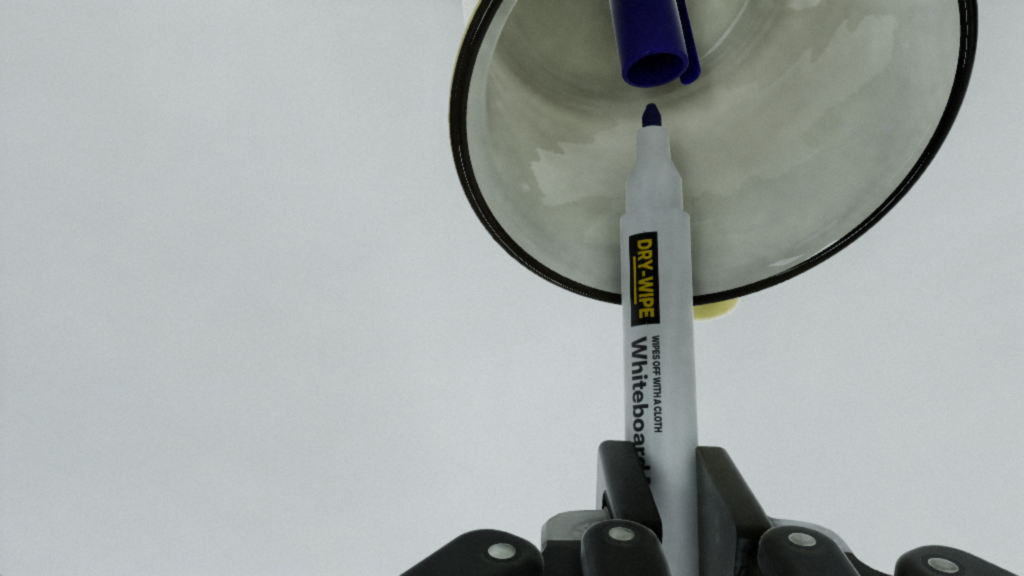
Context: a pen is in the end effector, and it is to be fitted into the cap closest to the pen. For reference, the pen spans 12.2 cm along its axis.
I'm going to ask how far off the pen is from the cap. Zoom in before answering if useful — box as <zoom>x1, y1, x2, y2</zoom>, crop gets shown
<zoom>530, 20, 750, 240</zoom>
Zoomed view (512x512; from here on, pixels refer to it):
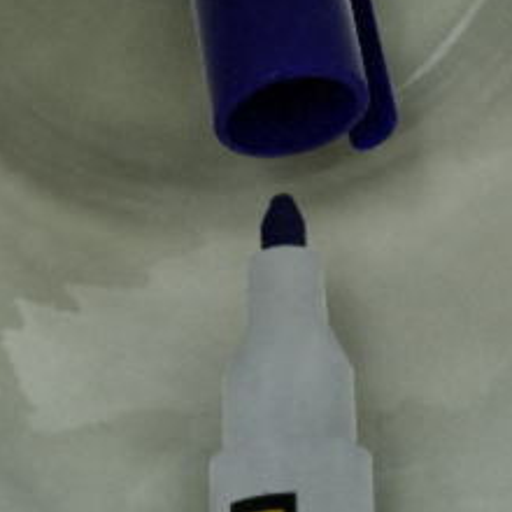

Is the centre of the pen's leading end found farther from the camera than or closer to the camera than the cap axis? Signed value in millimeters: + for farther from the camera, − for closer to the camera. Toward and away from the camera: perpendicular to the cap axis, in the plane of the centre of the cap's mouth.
0

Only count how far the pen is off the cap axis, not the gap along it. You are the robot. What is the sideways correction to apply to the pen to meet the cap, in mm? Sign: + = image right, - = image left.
+2 mm

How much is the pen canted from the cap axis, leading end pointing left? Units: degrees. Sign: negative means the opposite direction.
-7.6

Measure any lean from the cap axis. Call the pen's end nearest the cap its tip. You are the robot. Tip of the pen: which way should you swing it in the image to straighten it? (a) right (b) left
b

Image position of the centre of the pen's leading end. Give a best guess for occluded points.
(282, 194)

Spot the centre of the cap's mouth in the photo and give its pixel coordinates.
(291, 115)

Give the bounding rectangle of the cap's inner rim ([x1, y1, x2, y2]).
[225, 76, 357, 152]

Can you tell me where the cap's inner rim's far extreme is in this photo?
(297, 149)

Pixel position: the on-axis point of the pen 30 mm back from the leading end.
(290, 478)

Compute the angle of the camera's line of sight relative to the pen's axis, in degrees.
61.2°

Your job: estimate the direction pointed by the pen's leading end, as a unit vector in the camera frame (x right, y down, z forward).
[0.02, -0.96, 0.28]

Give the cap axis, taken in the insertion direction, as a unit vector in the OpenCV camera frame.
[-0.11, -0.94, 0.32]

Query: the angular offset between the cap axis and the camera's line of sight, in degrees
58.5°

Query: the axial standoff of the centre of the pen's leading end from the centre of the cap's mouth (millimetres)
8 mm

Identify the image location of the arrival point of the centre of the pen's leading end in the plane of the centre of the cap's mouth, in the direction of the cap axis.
(268, 121)

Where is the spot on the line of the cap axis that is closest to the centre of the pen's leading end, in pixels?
(305, 188)

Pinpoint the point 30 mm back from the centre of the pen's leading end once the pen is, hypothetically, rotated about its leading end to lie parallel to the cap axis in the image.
(332, 472)

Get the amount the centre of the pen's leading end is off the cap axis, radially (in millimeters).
2 mm
